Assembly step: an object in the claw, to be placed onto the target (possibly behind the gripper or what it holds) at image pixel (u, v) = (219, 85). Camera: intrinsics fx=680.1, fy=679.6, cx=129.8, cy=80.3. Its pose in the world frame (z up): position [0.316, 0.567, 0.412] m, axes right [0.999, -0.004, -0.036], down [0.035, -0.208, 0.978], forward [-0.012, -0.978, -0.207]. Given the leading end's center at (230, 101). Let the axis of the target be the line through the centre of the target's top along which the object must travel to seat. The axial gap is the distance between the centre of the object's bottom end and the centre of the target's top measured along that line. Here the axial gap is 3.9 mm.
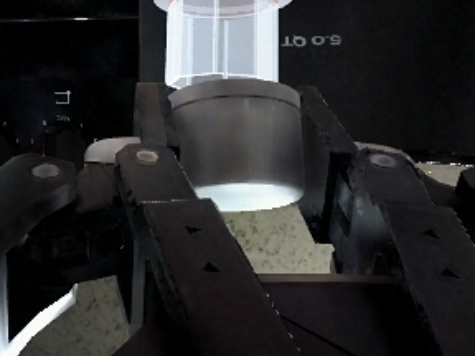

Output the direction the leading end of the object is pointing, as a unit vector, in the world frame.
[-0.04, -0.19, -0.98]

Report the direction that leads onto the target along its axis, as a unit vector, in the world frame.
[0.00, 0.00, -1.00]

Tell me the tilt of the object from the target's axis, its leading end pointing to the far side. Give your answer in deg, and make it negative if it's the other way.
11

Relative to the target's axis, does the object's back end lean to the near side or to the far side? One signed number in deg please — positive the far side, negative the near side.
-11

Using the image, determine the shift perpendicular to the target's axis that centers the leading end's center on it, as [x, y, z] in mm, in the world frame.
[-2.5, -0.2, 0.0]

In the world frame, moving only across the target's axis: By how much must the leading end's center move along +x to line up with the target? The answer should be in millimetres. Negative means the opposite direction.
-2.5

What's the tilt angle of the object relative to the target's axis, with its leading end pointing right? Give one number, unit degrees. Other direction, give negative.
-4

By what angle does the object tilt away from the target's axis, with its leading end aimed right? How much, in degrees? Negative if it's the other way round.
-4

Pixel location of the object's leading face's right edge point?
(299, 98)

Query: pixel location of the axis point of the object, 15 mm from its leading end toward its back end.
(234, 162)

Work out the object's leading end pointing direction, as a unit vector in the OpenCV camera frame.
[0.00, -0.92, 0.39]

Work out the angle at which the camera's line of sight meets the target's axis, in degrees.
78

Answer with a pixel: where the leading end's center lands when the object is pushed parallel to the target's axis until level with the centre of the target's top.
(230, 85)
